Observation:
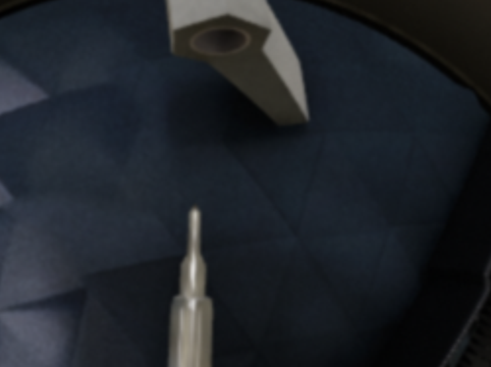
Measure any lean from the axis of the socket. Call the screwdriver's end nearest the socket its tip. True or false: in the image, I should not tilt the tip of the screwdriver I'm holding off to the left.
False

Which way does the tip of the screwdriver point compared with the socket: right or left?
Right

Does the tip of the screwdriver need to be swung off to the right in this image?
No.

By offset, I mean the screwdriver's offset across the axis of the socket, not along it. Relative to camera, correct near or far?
Near

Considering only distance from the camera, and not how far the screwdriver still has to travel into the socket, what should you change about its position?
Move it closer to the camera

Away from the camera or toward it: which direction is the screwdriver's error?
Away from the camera.

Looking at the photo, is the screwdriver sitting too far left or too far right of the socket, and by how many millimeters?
Too far left, 7 mm

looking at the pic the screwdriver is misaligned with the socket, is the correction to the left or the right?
to the right
